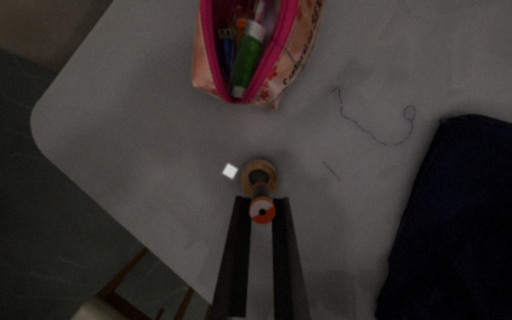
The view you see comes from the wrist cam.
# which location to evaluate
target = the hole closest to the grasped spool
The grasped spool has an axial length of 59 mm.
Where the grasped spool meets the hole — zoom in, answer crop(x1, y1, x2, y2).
crop(200, 140, 300, 240)
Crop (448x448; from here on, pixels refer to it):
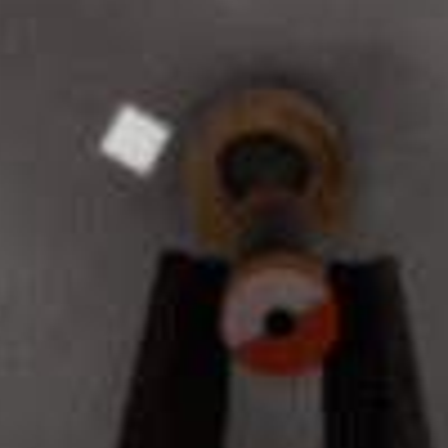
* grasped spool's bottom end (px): (272, 225)
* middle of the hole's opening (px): (262, 182)
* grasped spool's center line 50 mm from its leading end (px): (277, 303)
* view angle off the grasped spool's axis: 14°
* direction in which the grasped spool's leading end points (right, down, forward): [0.01, -0.07, 1.00]

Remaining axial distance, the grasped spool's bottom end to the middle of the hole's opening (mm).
Can't tell exactly at this size: about 11 to 32 mm. A closer look would settle it.
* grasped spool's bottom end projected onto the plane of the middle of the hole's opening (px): (272, 190)
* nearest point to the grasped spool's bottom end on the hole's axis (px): (260, 216)

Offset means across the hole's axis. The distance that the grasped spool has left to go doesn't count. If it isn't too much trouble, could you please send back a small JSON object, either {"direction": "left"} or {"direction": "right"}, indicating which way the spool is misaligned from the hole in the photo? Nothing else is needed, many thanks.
{"direction": "right"}

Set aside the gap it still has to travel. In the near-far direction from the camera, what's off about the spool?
It's too far from the camera.

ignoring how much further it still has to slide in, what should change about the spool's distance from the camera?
make it closer
